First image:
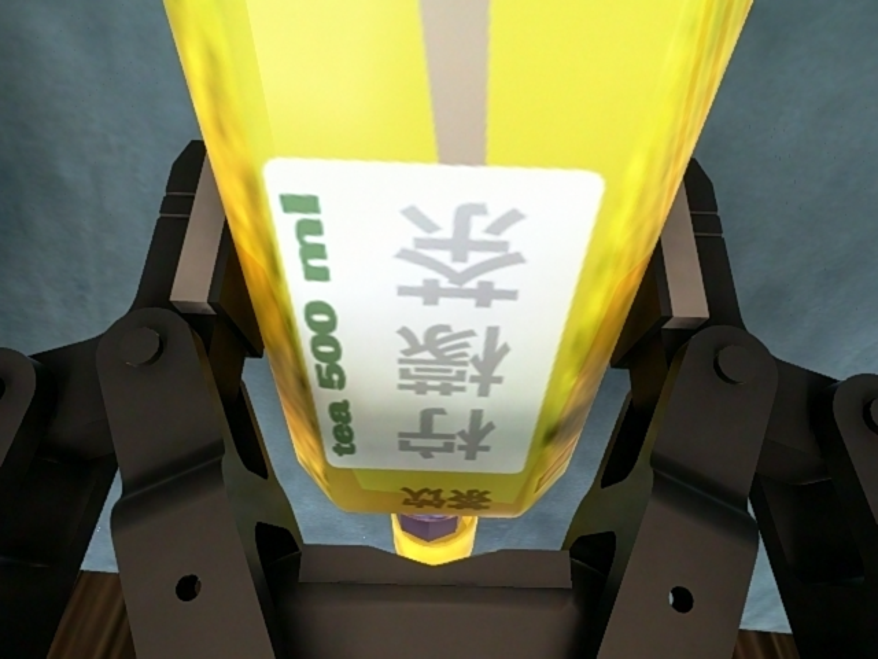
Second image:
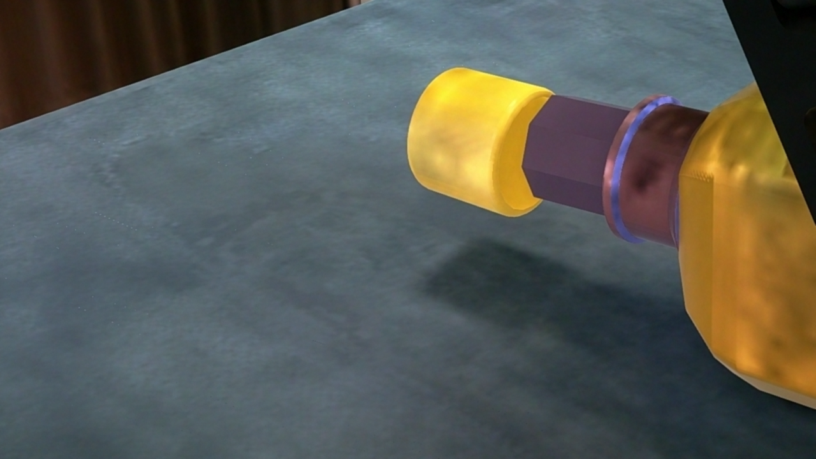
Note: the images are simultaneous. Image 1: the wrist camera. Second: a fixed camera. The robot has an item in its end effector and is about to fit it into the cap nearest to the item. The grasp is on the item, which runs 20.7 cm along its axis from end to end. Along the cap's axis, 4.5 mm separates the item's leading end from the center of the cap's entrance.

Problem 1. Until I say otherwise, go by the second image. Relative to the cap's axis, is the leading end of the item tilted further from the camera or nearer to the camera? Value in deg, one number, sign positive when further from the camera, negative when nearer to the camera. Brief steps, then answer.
If it were straight, the item would be seen about 59° from end-on
It's seen about 57° from end-on
Its rear end leans 59 - 57 = 2° nearer to the camera, so its leading end points further from the camera
So: 2
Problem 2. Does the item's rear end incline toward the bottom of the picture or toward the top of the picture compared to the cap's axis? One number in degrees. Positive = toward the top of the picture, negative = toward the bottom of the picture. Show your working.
Leading end at (554, 146)
50 mm back along its center line: (759, 198)
If it were straight, that would be at (760, 206)
The difference has a component of 7.1 px toward the top of the picture
At about 5.03 px/mm, that's 7.1 / 5.03 = 1.4 mm
Its rear end leans asin(1.4 / 50) = 2° that way, so its leading end points toward the bottom of the picture
So: 2
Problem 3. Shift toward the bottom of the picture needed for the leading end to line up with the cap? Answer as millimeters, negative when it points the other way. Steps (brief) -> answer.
Leading end at (554, 146), cap at (532, 153)
Gap along the axis ≈ 4.5 mm
Pushed straight in, it lands at (537, 141)
Its miss has a component of 13.4 px toward the top of the picture
Scale that way ≈ 4.53 px/mm
Offset = 13.4 / 4.53 = 3.0 mm
So: 3.0
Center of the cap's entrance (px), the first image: (435, 505)
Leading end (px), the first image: (429, 505)
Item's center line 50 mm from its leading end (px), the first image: (433, 418)
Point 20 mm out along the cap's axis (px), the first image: (435, 474)
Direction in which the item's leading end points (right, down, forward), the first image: [-0.03, 0.69, 0.72]
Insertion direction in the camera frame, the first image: [-0.02, 0.72, 0.69]
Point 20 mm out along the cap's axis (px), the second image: (609, 176)
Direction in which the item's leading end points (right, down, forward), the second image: [-0.76, -0.24, 0.61]
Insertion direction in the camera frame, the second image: [-0.77, -0.27, 0.58]
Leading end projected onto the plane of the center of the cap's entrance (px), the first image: (429, 512)
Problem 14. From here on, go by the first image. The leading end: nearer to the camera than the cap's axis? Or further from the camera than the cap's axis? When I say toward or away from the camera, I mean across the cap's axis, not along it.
Nearer
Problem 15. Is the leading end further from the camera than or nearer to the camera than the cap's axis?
Nearer
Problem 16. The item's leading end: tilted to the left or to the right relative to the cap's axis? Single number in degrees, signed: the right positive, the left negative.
-1
